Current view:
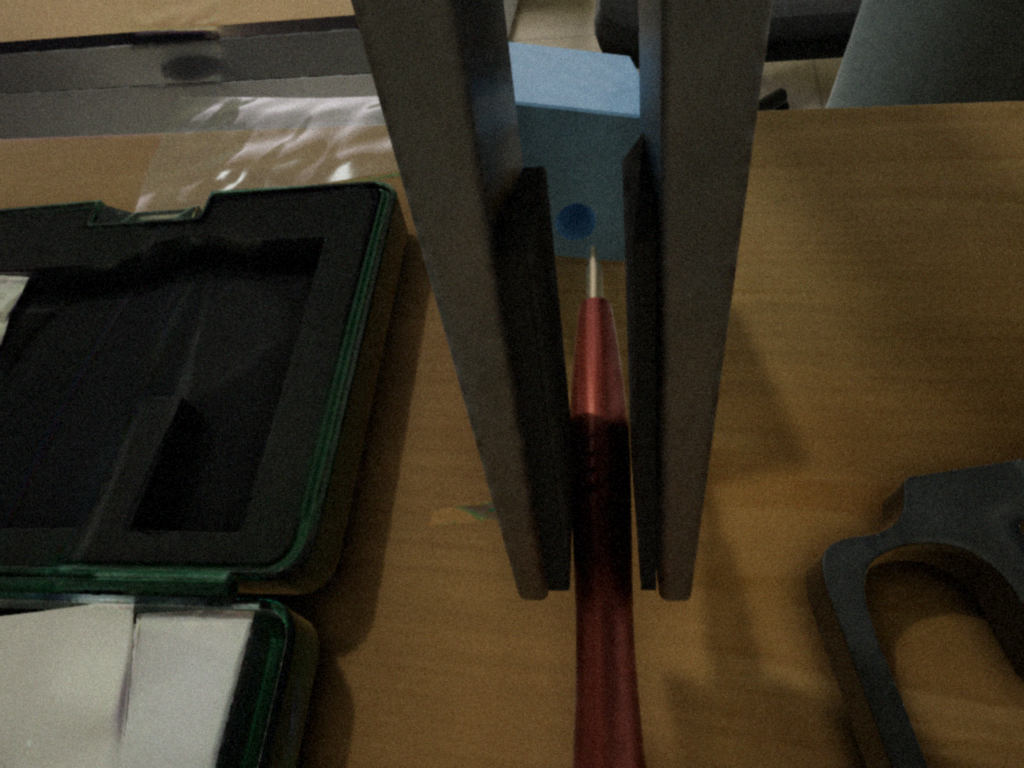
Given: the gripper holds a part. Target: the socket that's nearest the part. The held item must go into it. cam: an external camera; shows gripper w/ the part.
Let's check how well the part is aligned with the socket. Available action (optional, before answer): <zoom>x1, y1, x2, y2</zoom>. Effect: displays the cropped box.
<zoom>500, 200, 690, 390</zoom>
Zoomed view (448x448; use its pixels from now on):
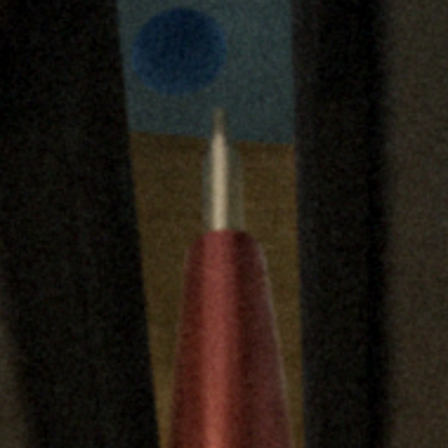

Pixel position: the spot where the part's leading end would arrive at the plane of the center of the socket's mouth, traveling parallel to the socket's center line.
(213, 74)

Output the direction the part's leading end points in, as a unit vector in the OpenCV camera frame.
[0.06, -0.80, 0.60]

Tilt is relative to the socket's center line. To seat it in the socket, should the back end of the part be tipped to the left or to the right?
right

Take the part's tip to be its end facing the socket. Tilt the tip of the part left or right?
Left

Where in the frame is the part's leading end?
(220, 103)

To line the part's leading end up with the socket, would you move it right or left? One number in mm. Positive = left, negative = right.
3

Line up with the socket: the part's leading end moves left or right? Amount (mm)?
3 mm left

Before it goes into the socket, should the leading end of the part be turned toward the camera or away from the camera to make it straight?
away

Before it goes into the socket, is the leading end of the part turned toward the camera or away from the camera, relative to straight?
toward

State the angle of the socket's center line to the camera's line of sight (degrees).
29

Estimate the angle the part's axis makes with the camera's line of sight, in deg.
40

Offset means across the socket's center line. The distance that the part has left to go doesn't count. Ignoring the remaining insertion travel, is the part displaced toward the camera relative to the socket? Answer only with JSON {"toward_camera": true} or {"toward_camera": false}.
{"toward_camera": false}

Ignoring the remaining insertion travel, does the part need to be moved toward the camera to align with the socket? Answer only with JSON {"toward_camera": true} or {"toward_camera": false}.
{"toward_camera": true}

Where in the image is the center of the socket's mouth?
(179, 52)
